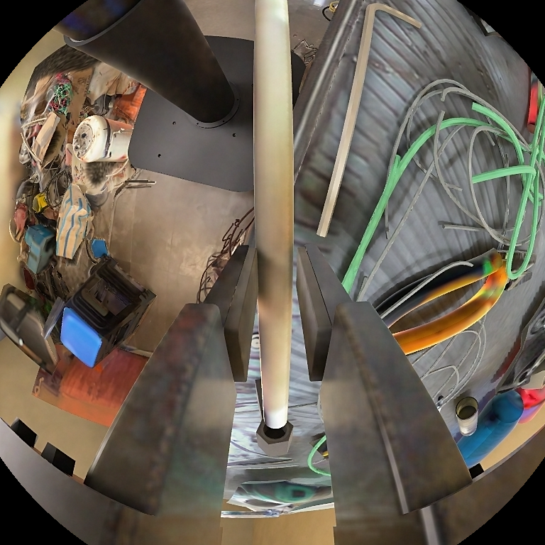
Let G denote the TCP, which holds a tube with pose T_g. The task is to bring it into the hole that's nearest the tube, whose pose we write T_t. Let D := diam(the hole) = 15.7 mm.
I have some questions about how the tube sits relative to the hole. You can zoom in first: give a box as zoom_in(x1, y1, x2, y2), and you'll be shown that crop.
zoom_in(240, 370, 340, 470)
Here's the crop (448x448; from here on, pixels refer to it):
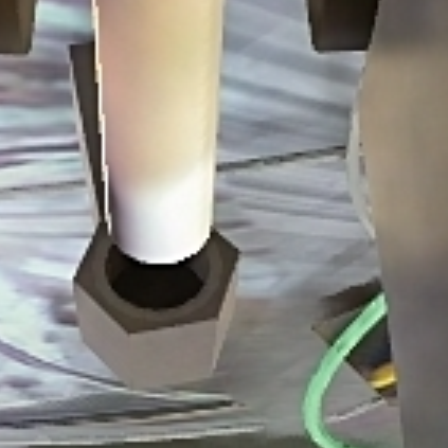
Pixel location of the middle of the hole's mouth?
x=157, y=265
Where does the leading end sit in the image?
x=159, y=225
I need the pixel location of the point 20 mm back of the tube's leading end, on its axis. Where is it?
x=159, y=143
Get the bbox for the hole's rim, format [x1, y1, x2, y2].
[105, 224, 209, 309]
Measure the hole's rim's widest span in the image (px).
105 px
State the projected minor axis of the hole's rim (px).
85 px
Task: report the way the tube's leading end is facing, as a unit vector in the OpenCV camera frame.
[0.01, 0.95, 0.32]
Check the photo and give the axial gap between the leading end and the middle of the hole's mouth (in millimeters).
10.8 mm
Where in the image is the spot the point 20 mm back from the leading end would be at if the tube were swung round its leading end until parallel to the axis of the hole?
x=159, y=152
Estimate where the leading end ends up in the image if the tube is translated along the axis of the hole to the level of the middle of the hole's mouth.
x=159, y=257
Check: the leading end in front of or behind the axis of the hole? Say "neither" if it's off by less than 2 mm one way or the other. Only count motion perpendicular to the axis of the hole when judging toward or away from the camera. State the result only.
neither
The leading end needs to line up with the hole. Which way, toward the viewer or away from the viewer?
toward
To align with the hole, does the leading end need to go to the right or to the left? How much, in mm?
left, 0.4 mm
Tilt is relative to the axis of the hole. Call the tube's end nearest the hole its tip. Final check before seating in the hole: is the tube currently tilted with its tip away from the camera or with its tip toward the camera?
It is tilted with its tip 4° toward the camera.
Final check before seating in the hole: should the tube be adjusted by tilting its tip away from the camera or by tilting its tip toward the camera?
It should be adjusted by tilting its tip 4° away from the camera.
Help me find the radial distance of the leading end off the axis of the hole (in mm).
1.6 mm
